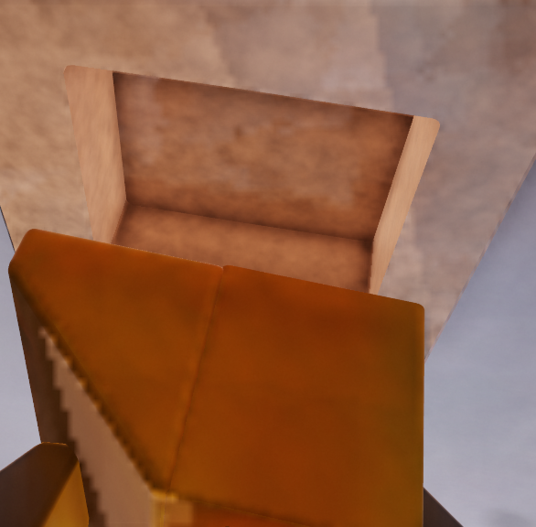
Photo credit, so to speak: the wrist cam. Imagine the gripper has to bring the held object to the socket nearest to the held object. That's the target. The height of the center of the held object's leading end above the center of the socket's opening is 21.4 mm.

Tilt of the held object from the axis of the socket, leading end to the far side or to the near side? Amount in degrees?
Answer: Far side, 6°

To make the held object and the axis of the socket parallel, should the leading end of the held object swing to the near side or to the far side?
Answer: Near side

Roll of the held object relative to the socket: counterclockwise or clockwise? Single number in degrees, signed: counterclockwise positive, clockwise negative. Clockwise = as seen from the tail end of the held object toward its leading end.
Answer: -2

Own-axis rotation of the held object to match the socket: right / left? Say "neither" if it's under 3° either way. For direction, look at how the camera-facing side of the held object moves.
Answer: neither

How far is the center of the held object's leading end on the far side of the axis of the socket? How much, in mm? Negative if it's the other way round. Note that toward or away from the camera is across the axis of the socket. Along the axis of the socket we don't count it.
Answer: -1.9

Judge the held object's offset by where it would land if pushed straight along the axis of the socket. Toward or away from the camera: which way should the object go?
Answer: Away from the camera

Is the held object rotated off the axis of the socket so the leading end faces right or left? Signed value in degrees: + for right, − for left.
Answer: 1

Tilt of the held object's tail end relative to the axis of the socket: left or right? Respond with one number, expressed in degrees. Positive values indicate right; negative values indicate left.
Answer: -1

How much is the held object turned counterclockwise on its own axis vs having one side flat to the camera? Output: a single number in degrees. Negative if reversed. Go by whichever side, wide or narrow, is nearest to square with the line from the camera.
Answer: 3
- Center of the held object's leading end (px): (207, 375)
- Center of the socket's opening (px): (237, 215)
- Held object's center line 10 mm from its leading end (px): (183, 472)
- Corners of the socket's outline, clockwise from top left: (61, 63), (443, 117), (365, 326), (100, 279)
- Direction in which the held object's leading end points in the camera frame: [0.20, -0.72, 0.67]
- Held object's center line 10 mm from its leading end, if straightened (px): (184, 477)
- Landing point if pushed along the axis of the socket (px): (244, 205)
